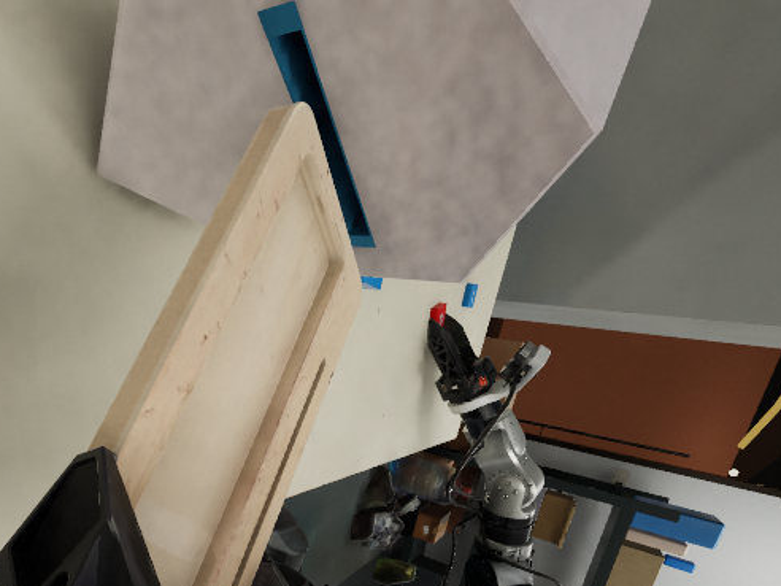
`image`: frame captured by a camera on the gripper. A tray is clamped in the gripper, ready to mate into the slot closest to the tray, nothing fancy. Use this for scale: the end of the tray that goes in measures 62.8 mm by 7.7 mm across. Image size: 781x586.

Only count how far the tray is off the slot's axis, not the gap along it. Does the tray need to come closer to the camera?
No.
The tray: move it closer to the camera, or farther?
Farther
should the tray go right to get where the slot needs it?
no
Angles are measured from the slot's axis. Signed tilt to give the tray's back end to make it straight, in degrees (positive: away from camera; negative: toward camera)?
+9°
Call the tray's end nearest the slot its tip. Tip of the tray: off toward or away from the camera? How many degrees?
Away, 9°
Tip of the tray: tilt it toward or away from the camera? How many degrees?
Toward, 9°
